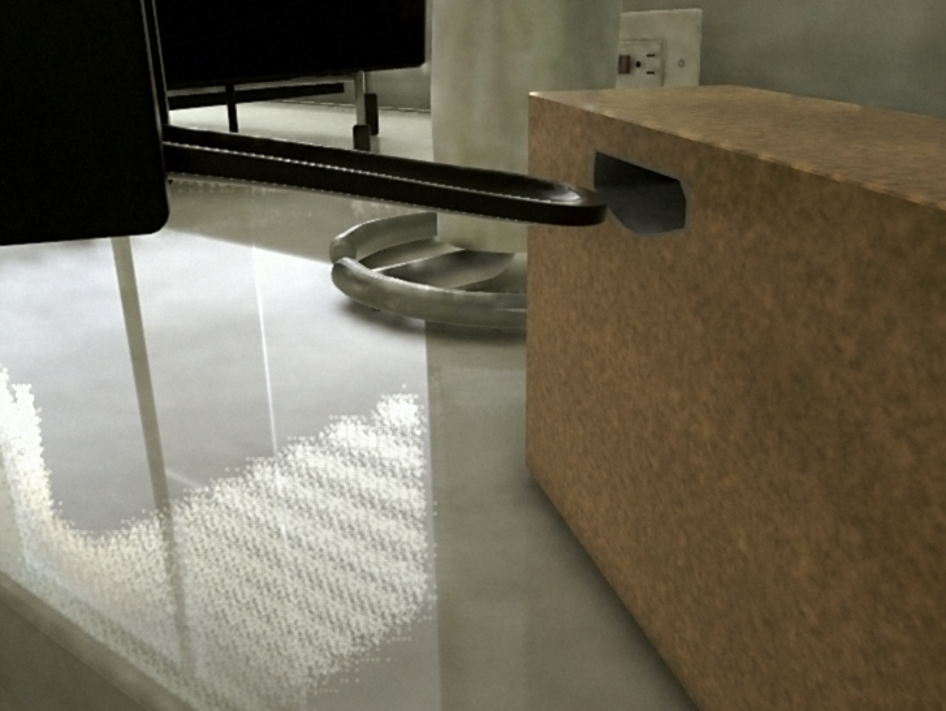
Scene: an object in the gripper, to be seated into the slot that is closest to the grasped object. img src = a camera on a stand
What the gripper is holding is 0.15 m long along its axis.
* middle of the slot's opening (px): (634, 198)
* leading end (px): (599, 203)
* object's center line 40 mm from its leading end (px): (288, 179)
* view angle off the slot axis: 65°
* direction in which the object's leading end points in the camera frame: [0.95, 0.01, 0.30]
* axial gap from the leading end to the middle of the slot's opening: 5.5 mm
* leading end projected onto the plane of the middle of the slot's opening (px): (637, 201)
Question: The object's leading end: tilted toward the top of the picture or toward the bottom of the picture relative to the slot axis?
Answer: down
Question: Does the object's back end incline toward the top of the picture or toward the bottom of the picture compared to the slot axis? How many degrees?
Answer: up, 8°
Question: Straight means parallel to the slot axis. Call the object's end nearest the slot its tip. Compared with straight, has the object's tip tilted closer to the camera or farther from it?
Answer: Farther from the camera.
